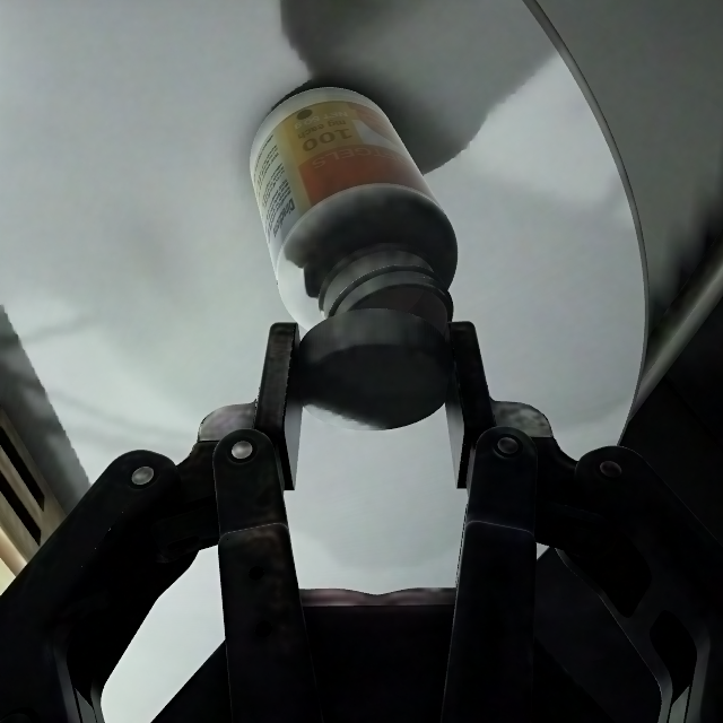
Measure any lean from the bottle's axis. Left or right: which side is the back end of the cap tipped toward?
Left

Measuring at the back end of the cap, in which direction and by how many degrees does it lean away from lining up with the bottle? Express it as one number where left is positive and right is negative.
+14.2°

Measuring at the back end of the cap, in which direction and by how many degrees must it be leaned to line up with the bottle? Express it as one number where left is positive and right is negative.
-14.2°

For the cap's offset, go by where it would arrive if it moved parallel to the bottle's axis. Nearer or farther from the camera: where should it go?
farther

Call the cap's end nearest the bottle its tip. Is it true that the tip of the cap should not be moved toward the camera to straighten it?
Yes

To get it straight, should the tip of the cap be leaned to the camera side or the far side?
Lean it 3.0° to the far side.

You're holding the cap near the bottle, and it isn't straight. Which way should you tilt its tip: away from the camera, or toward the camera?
away

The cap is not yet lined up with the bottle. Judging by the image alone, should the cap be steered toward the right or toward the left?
Toward the right

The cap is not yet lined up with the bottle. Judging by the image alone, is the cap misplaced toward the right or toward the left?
Toward the left
